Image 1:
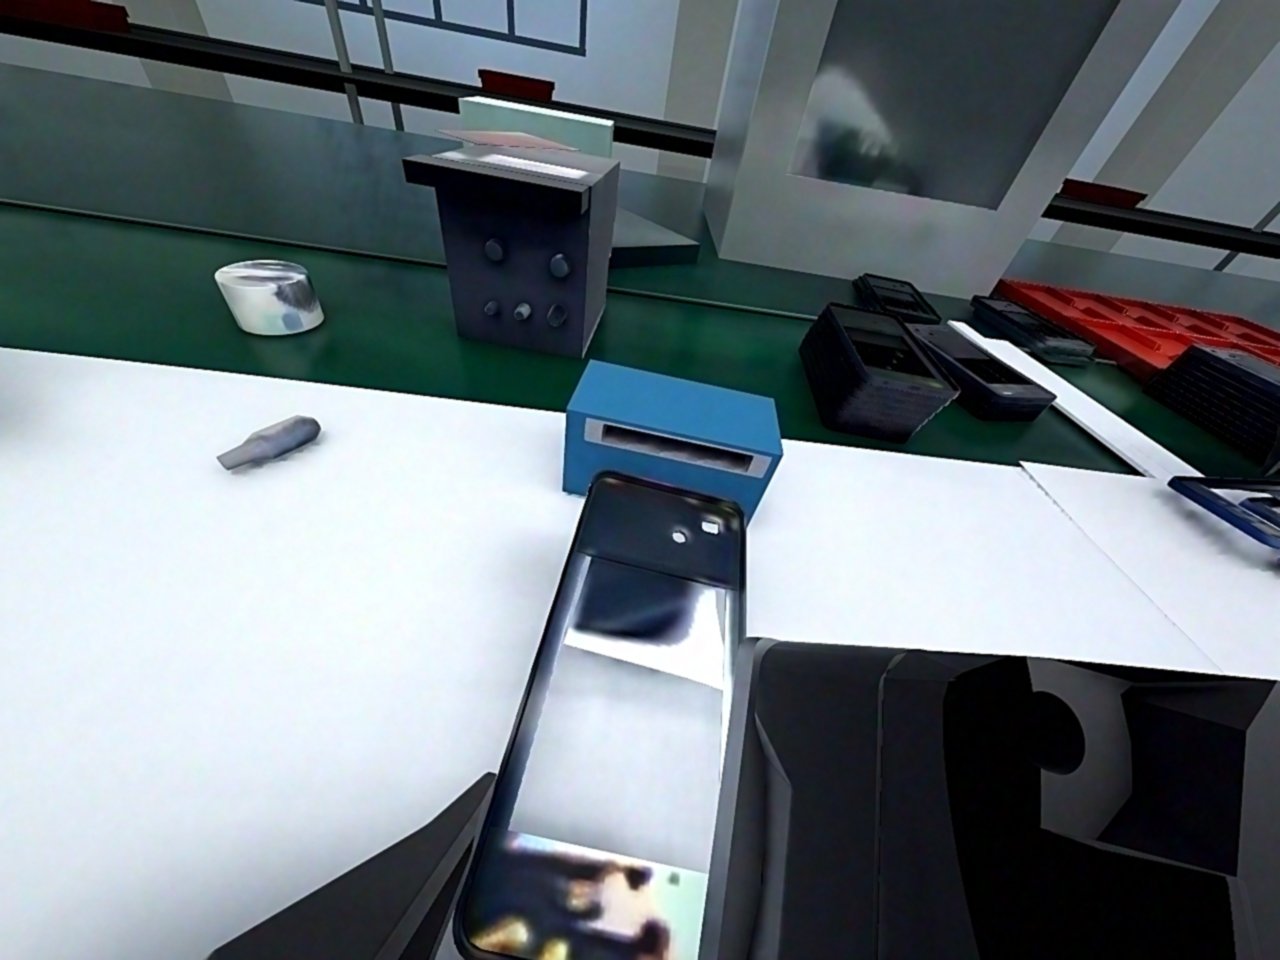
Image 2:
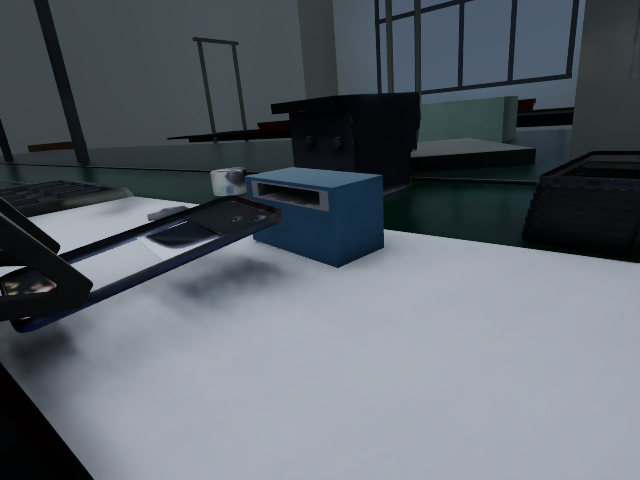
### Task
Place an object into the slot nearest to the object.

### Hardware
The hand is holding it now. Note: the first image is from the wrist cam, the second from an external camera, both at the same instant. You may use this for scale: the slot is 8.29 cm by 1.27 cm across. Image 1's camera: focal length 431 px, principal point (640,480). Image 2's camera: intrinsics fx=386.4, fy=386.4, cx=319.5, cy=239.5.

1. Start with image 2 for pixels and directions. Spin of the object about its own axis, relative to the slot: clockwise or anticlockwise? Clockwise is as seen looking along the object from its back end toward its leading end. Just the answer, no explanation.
Clockwise

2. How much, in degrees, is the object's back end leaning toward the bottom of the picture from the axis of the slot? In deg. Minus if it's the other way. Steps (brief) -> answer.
Leading end at (256,205)
50 mm back along its center line: (199,227)
If it were straight, that would be at (197,220)
The difference has a component of 7.6 px toward the bottom of the picture
At about 1.42 px/mm, that's 7.6 / 1.42 = 5.4 mm
Its back end leans asin(5.4 / 50) = 6° that way, so its leading end points toward the top of the picture
Answer: 6

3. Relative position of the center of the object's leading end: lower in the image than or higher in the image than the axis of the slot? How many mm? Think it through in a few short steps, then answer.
Leading end at (256,205), slot at (285,194)
Gap along the axis ≈ 29.2 mm
Pushed straight in, it lands at (286,197)
Its miss has a component of 3.5 px toward the bottom of the picture
Scale that way ≈ 1.21 px/mm
Offset = 3.5 / 1.21 = 2.9 mm
Answer: 2.9 mm lower

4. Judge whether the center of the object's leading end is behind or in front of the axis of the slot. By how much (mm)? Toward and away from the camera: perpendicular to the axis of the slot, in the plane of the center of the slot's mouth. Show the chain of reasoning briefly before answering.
Image 2: leading end at (256,205), slot at (285,194)
Image 1: leading end at (670,488), slot at (676,448)
Let g be the gap along the axis, d the offset away from image 2's camera, and s the offset downward in image 2
s ≈ 2.9 mm
In image 2 it looks 24.2 mm out along the axis: 0.81 g + 0.59 d = 24.2
In image 1 it looks -0.5 mm across the axis (right is positive): -0.99 d + 0.13 s = -0.5
Solving: g = 29.2 mm, d = 0.9 mm
Answer: 0.9 mm behind

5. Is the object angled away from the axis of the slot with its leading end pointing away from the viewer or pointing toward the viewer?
Toward
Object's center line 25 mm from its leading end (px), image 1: (664,529)
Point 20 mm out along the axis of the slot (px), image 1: (673,472)
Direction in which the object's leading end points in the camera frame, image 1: [0.16, -0.73, 0.66]
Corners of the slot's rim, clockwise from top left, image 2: (257,182), (319,191), (320,208), (258,196)
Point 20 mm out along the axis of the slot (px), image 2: (266,199)
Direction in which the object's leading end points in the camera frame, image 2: [0.73, -0.37, 0.58]
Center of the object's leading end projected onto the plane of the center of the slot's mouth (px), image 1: (674,452)
